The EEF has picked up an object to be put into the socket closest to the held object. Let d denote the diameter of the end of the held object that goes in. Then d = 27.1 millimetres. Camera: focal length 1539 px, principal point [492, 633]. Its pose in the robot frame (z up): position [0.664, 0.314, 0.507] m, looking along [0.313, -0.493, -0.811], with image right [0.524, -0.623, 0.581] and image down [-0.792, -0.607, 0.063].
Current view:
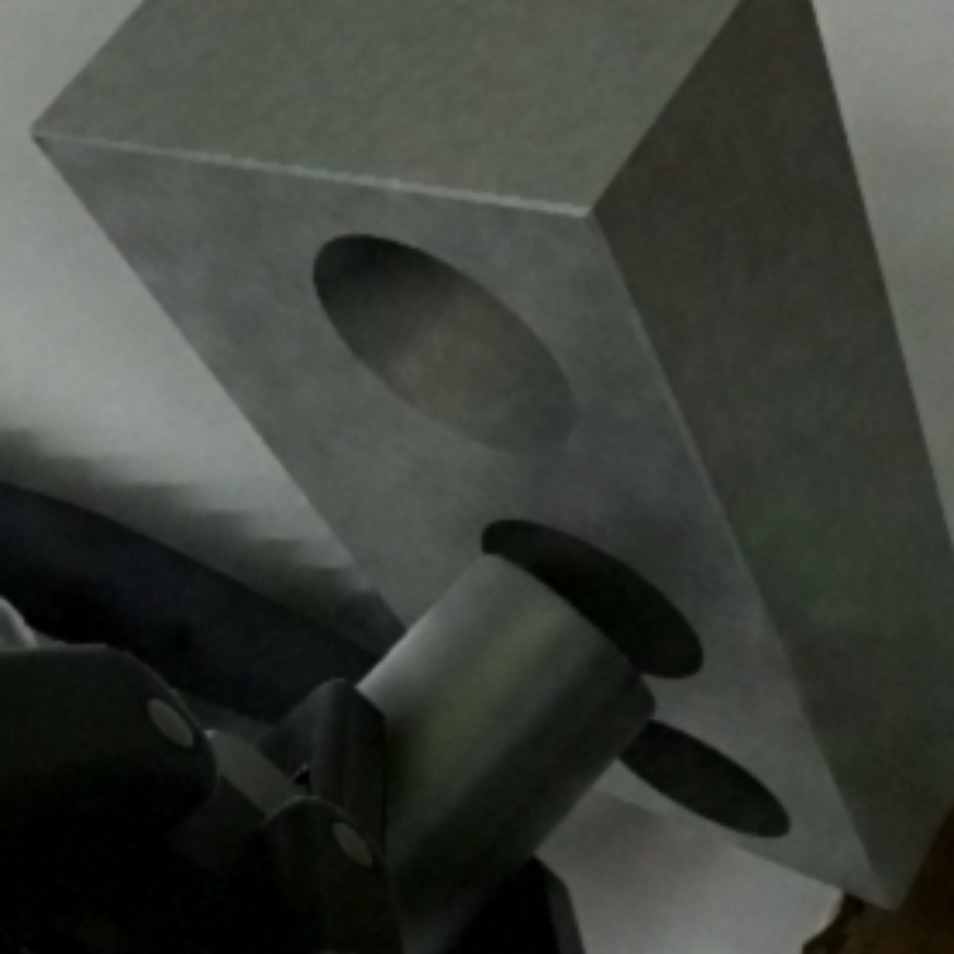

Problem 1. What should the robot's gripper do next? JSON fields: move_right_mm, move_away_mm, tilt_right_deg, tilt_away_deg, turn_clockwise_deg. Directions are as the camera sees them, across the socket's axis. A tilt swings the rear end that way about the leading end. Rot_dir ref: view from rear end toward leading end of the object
{"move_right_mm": 0.0, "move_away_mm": -1.5, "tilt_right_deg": 9, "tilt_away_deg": -10, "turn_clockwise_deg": 0}
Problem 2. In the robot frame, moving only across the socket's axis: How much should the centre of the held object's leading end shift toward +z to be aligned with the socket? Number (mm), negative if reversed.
1.3
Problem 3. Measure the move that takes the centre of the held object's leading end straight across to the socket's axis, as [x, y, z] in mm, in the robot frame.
[0.0, 0.8, 1.3]
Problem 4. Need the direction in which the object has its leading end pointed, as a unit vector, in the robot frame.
[0.97, -0.04, 0.23]
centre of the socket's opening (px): [589, 601]
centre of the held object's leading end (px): [570, 631]
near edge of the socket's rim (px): [617, 559]
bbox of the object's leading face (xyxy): [484, 550, 659, 710]
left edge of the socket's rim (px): [482, 533]
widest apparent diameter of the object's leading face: 234 px
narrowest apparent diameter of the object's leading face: 41 px
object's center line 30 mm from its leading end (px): [392, 828]
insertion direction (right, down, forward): [0.52, -0.79, 0.31]
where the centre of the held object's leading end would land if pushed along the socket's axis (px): [587, 605]
